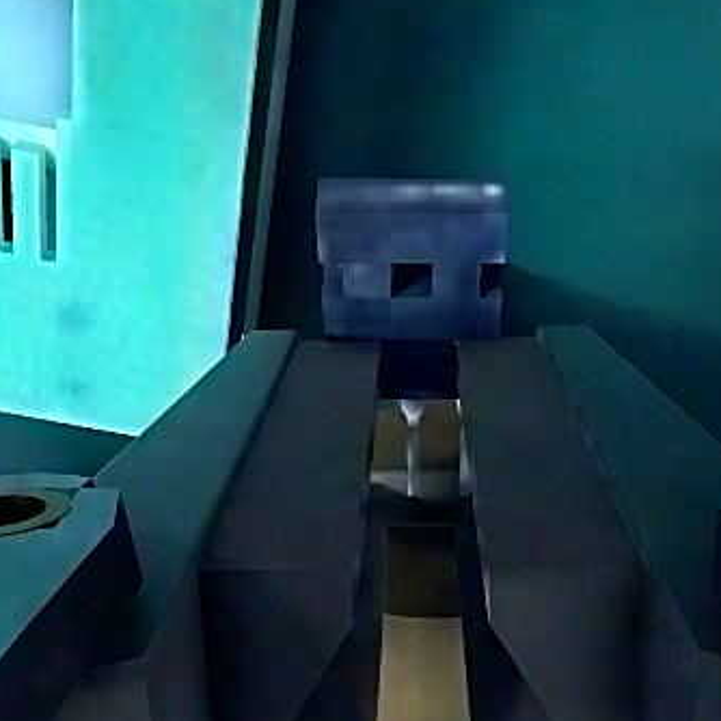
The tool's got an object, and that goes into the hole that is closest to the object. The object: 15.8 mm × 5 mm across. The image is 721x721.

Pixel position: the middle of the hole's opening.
(441,497)
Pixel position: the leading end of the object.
(413,494)
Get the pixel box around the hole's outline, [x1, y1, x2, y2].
[347, 473, 532, 523]
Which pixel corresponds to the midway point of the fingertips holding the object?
(420,456)
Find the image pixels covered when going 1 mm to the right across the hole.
9.1
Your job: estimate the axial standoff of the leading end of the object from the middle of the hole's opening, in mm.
2.7
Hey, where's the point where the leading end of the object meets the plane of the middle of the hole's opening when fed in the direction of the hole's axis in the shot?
(414,514)
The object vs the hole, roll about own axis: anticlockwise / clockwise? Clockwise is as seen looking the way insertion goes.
anticlockwise
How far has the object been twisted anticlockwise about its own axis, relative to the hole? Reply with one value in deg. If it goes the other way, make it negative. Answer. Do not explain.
+2
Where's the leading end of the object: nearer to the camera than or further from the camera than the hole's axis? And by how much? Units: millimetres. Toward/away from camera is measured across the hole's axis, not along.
3.0 mm nearer
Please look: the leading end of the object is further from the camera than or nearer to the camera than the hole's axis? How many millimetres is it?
3.0 mm nearer
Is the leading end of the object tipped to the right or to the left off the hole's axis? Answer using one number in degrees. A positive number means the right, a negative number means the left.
-1
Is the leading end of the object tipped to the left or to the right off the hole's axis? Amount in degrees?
1 degree left
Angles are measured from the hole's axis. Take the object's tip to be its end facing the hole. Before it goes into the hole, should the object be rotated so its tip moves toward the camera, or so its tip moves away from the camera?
It should be rotated so its tip moves toward the camera.
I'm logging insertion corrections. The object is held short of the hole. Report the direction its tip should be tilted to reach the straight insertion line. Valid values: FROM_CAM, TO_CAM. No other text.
TO_CAM
